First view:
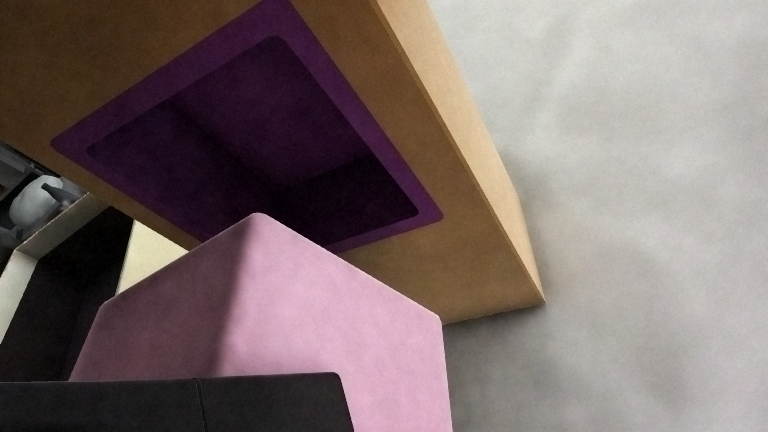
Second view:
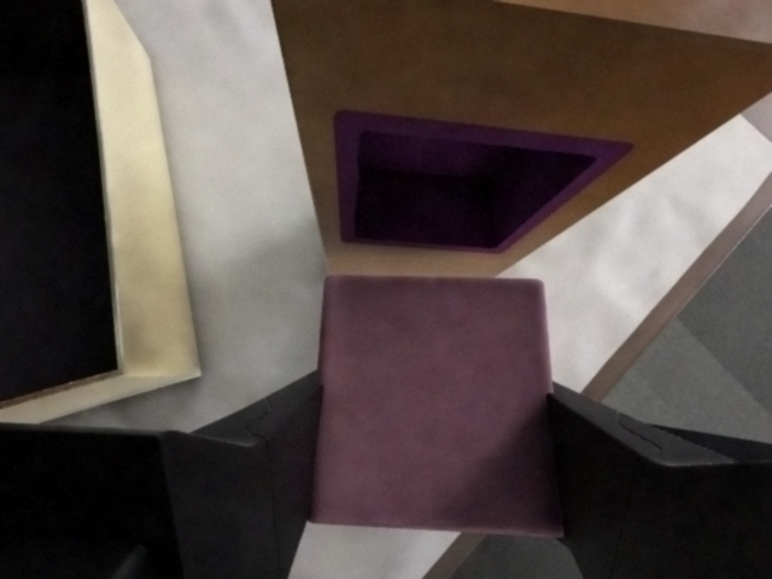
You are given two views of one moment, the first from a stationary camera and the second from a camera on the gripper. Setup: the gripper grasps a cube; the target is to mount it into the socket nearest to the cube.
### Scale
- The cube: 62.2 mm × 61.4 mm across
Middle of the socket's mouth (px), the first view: (266,185)
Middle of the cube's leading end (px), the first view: (279,308)
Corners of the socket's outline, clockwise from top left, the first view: (81,150), (277,30), (421,214), (260,267)
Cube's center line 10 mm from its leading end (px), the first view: (273,346)
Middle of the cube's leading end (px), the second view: (424,297)
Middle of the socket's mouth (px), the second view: (446,207)
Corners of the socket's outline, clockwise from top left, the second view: (357,129), (601,156), (494,248), (353,237)
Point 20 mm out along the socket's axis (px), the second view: (447,262)
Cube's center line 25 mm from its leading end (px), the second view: (424,367)
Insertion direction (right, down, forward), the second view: [0.04, -0.97, 0.26]
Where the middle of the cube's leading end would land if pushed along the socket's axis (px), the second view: (425,227)
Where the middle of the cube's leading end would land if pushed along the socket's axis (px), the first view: (294,222)
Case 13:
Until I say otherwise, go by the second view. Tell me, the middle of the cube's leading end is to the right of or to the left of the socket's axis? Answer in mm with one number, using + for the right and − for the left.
-7.9
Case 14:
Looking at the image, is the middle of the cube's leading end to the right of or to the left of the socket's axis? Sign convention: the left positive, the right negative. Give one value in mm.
7.9
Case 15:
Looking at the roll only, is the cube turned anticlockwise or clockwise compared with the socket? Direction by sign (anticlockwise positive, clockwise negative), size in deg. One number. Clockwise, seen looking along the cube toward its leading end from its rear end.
8.6
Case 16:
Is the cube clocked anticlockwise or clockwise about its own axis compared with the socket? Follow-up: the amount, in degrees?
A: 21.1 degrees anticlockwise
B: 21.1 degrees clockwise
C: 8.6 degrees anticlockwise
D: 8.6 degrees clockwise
C
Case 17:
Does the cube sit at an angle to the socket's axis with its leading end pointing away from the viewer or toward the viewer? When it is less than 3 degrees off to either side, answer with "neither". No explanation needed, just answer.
neither
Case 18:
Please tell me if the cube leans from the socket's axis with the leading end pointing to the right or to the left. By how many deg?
0.0 degrees
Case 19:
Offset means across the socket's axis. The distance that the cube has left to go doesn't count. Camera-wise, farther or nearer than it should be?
Farther
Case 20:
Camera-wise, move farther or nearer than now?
Nearer
